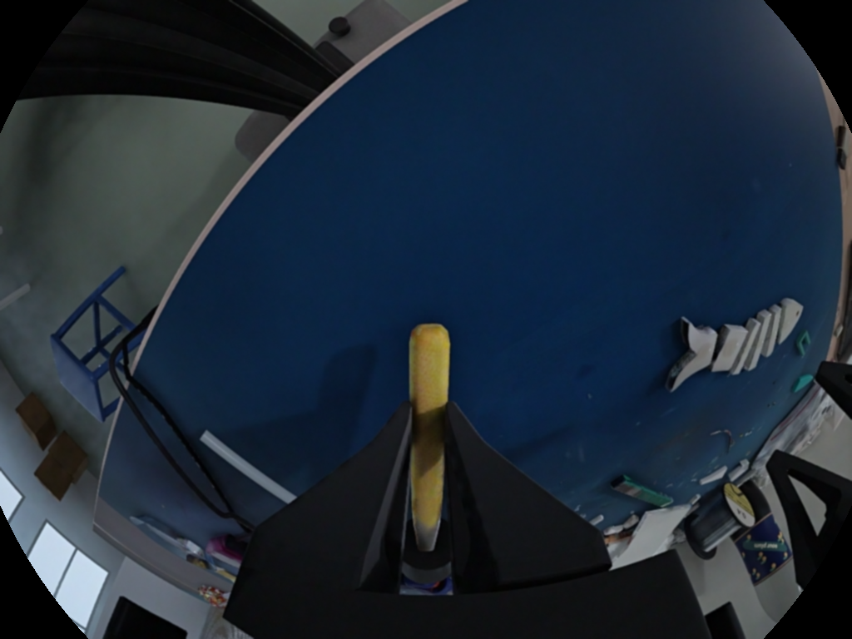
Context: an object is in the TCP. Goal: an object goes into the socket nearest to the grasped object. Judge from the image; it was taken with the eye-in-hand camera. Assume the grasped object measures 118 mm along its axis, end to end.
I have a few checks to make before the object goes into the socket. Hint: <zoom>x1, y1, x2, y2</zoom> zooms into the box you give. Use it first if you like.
<zoom>370, 480, 470, 580</zoom>
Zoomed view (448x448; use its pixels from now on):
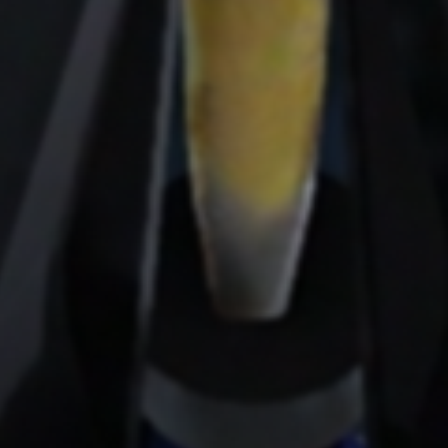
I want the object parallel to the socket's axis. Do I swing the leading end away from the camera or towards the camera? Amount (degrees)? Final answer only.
away, 13°
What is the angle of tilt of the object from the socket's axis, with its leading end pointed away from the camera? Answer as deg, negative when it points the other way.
-13
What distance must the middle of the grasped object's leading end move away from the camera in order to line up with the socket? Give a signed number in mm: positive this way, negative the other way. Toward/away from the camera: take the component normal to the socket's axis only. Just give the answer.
4.6
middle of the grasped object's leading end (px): (250, 306)
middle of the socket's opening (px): (255, 275)
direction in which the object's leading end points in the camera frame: [-0.01, 0.96, 0.27]
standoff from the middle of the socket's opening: 1.6 mm
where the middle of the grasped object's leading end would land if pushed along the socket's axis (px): (250, 310)
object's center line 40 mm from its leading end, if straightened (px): (251, 159)
